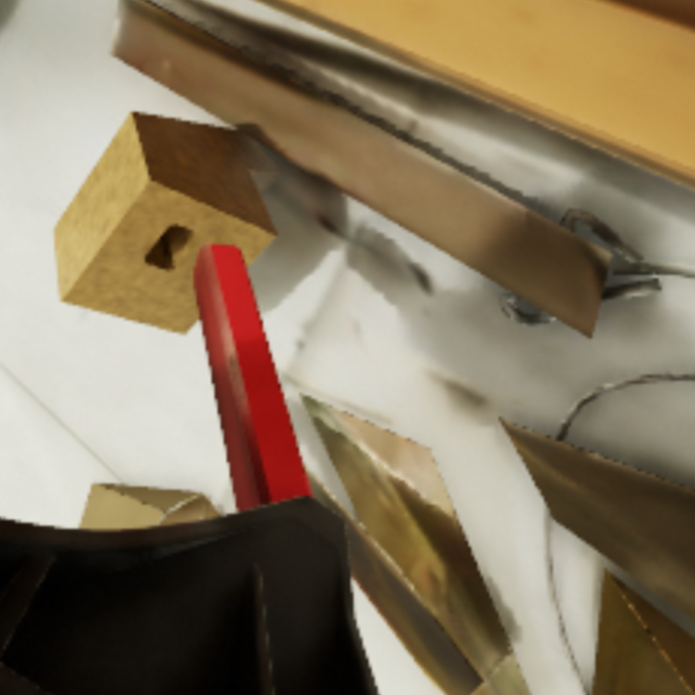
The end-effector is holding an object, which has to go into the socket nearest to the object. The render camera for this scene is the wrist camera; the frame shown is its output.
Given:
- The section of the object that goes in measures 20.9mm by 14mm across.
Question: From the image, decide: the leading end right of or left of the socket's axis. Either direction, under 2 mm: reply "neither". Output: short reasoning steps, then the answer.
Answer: Leading end at [214, 257], socket at [172, 248]
Gap along the axis ≈ 16.1 mm
Pushed straight in, it lands at [204, 228]
Its miss has a component of 37.0 px right
Scale that way ≈ 2.61 px/mm
Offset = 37.0 / 2.61 = 14.2 mm
Final answer: Right
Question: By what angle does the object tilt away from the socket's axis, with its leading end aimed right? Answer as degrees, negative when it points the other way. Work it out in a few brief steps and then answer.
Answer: Leading end at [214, 257]
50 mm back along its center line: [239, 364]
If it were straight, that would be at [252, 367]
The difference has a component of 11.3 px left
At about 3.25 px/mm, that's 11.3 / 3.25 = 3.5 mm
Its tail end leans asin(3.5 / 50) = 4° that way, so its leading end points right
Final answer: 4
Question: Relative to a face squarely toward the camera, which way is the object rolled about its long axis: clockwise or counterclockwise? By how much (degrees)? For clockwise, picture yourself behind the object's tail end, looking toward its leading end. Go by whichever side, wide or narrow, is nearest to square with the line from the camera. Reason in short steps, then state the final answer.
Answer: Across its leading end, its midline runs from [197, 255] to [231, 258]
Square to the camera, that would run from [197, 261] to [232, 253]
So it's rolled about 24° clockwise
Final answer: 24° clockwise
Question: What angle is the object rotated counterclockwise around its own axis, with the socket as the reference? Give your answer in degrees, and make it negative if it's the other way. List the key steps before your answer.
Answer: Across its leading end, its midline runs from [197, 255] to [231, 258]
Matched to the socket, that would run from [200, 250] to [228, 263]
So it's rolled about 22° counterclockwise
Final answer: 22
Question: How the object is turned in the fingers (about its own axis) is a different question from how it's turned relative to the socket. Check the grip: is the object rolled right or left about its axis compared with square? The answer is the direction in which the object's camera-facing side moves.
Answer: Left
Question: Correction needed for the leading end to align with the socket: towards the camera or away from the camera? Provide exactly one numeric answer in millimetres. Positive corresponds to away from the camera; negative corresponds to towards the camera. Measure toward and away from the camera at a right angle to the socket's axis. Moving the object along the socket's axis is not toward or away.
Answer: 5.2
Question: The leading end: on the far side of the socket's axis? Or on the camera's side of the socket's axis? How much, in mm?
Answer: 5.2 mm to the camera's side
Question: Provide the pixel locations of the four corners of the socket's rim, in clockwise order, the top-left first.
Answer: [171, 222], [203, 235], [172, 272], [140, 261]
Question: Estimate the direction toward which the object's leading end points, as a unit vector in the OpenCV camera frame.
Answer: [-0.17, -0.69, 0.70]
